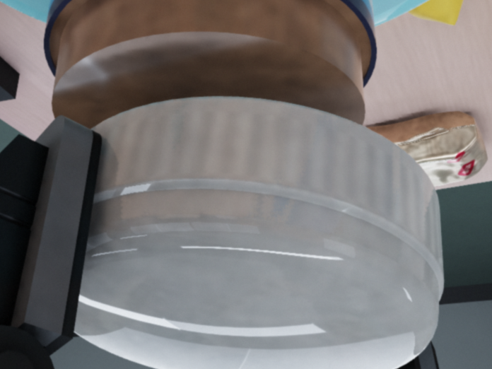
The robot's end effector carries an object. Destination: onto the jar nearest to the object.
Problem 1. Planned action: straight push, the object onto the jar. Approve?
Not yet. Swing the object's rear end 6 degrees right and 8 degrees farther from the camera, pivoting on its leading end. Shift the object 8 mm left. Then slide it straight on.

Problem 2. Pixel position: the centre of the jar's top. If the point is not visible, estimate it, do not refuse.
(209, 122)

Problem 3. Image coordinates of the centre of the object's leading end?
(247, 209)

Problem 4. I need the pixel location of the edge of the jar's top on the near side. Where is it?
(206, 30)

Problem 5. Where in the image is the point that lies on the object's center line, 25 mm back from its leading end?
(232, 337)

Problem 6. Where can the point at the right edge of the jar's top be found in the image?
(364, 125)

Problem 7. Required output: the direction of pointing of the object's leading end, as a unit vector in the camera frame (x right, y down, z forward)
[0.11, -0.82, 0.56]

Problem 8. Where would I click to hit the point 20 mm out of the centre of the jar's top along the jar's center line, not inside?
(206, 215)

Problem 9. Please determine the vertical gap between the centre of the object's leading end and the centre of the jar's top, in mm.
19 mm

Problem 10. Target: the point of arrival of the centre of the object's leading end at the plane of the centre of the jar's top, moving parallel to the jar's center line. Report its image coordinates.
(247, 123)

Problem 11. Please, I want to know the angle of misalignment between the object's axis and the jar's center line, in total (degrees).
9 degrees
